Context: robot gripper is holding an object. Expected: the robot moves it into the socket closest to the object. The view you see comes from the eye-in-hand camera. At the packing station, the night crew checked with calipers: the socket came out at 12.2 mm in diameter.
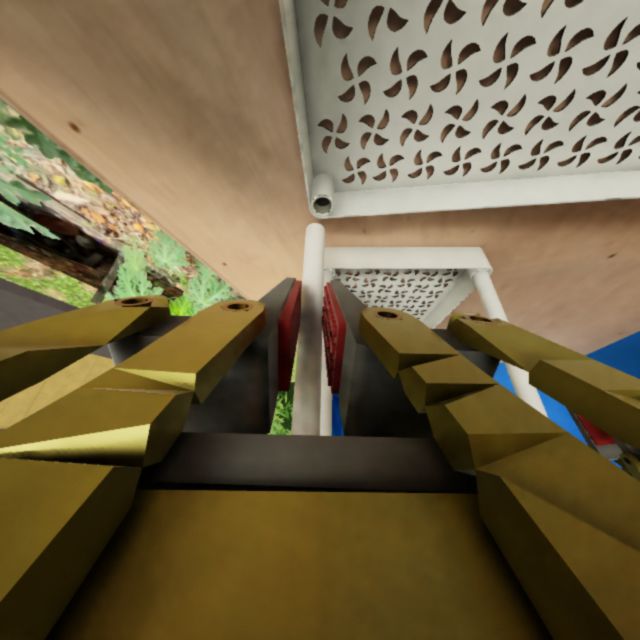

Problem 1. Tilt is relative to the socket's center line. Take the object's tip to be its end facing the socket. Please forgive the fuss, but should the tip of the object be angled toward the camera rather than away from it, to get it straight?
No
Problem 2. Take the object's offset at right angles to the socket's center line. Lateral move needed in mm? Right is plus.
4.2 mm
